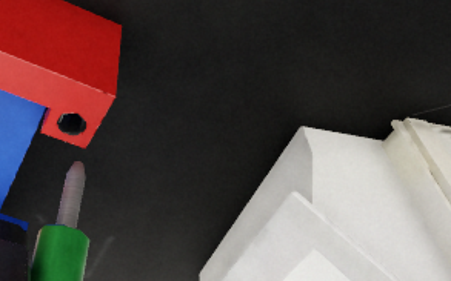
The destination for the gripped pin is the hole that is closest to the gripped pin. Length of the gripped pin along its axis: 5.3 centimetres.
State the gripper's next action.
Swing the gripped pin's tail end 15° nearer to the camera, pivoting on its leading end. Move the gripped pin 4 mm to the left and 8 mm nearer to the camera. Then guide it straight in.
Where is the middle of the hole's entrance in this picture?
(71, 124)
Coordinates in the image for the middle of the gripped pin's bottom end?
(78, 162)
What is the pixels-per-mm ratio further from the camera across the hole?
2.4
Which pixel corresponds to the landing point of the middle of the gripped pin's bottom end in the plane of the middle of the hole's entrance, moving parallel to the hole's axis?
(81, 144)
